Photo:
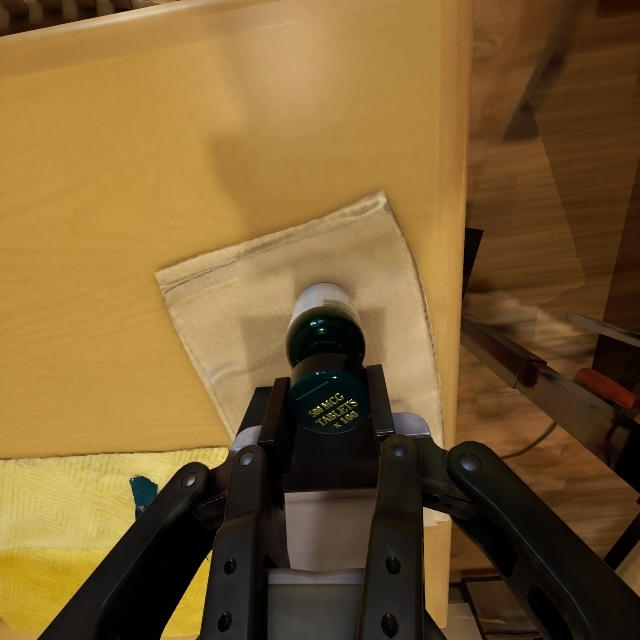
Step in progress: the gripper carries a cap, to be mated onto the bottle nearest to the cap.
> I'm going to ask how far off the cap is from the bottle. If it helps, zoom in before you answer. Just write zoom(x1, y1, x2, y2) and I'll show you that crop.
zoom(250, 310, 380, 440)
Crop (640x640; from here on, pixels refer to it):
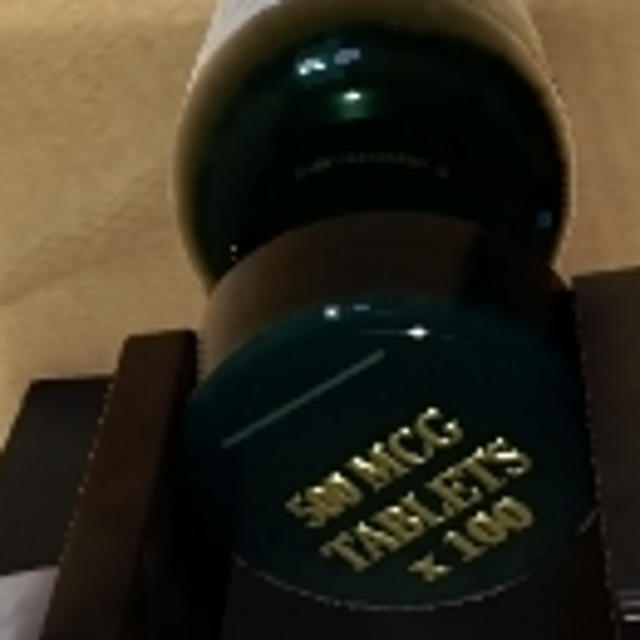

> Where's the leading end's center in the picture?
(391, 365)

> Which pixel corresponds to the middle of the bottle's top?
(373, 293)

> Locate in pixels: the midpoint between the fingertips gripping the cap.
(400, 367)

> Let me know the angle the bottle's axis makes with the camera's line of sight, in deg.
30.1°

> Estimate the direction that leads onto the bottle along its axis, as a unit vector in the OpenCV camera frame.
[0.02, -0.33, 0.94]

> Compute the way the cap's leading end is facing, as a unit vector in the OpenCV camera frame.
[0.02, -0.51, 0.86]

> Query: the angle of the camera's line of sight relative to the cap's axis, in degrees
44.4°

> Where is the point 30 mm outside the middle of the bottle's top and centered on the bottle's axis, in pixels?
(374, 478)

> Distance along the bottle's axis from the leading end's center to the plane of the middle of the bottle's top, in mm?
8.0 mm

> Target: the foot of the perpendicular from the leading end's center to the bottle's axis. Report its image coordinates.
(373, 334)

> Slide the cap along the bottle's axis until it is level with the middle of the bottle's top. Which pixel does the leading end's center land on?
(390, 323)

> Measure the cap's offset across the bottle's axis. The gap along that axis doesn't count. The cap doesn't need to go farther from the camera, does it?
No, it doesn't.

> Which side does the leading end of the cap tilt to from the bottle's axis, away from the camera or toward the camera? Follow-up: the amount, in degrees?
toward, 11.3°

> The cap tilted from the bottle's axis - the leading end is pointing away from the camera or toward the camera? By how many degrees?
toward, 11.3°

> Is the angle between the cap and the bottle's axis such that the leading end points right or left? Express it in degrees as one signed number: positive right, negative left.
0.7

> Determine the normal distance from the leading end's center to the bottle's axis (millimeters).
4.0 mm
